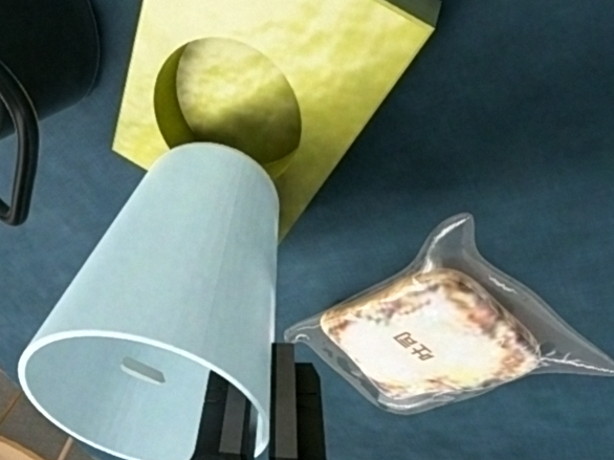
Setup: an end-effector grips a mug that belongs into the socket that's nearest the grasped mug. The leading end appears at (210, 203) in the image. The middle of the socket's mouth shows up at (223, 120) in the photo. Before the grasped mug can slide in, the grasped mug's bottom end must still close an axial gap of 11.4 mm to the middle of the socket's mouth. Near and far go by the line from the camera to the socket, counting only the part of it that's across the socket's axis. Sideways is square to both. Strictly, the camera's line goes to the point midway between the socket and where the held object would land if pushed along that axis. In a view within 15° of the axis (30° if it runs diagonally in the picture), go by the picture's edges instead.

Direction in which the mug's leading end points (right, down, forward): [0.20, -0.67, 0.71]
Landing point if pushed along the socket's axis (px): (219, 189)
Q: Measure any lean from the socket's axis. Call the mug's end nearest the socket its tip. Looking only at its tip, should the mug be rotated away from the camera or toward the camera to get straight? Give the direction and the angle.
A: Toward the camera, 7°
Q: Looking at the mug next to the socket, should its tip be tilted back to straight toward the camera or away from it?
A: Its tip should be tilted back toward the camera.
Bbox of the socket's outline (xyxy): [153, 36, 301, 188]
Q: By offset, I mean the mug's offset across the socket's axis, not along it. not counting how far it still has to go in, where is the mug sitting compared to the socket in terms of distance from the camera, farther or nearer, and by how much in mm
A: farther, 31.0 mm
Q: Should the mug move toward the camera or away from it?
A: toward
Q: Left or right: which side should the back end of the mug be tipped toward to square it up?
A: Left
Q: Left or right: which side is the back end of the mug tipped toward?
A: Right
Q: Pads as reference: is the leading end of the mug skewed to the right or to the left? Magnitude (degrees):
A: Right, 4 degrees
